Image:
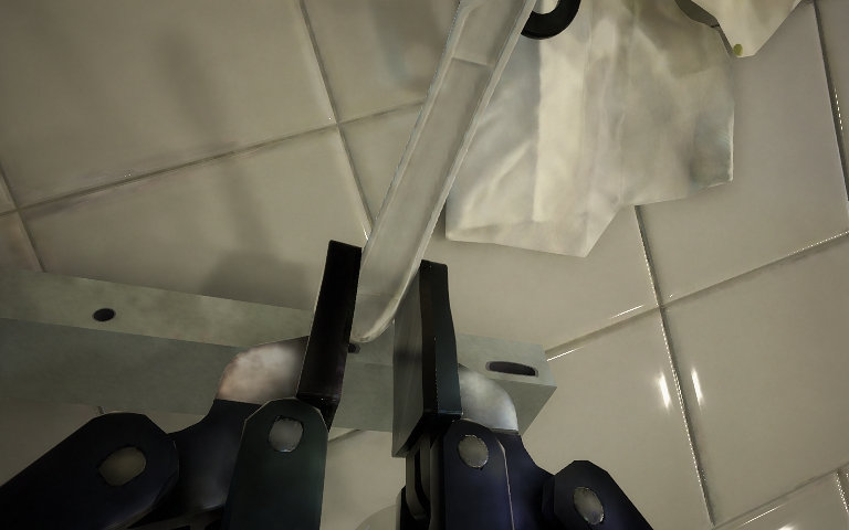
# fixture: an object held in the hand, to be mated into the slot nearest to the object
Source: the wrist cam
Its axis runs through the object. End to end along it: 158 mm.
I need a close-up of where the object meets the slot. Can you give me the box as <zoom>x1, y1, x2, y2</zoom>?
<zoom>230, 130, 480, 380</zoom>
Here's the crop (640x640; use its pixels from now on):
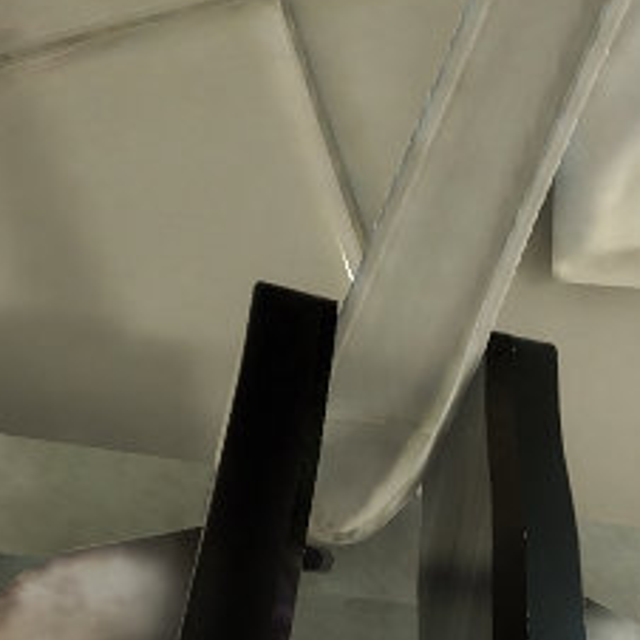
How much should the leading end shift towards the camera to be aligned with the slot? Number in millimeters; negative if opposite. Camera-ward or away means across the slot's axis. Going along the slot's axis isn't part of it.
1.7
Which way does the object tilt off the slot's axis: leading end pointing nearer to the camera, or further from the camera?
Further
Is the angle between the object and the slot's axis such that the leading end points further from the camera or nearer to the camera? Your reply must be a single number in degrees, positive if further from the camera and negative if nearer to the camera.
14
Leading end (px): (333, 537)
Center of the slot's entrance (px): (251, 548)
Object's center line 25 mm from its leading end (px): (385, 407)
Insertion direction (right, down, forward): [-0.28, 0.76, 0.58]
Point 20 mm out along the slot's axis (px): (285, 408)
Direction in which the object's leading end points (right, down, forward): [-0.29, 0.59, 0.76]
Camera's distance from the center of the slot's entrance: 13.1 cm
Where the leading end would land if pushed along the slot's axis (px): (328, 554)
